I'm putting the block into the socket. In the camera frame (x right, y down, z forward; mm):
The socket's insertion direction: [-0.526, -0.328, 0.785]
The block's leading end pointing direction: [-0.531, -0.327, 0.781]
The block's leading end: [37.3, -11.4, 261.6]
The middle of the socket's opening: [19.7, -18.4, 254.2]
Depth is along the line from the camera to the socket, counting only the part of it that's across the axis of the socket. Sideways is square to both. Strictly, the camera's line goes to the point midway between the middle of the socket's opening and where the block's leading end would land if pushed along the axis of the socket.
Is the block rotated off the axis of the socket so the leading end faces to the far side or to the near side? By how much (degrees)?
0.3° to the near side
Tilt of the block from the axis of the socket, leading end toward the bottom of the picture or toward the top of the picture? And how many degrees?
0.1° down
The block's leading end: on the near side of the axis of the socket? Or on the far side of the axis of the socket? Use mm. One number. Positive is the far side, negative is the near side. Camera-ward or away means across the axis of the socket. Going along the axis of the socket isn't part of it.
19.4
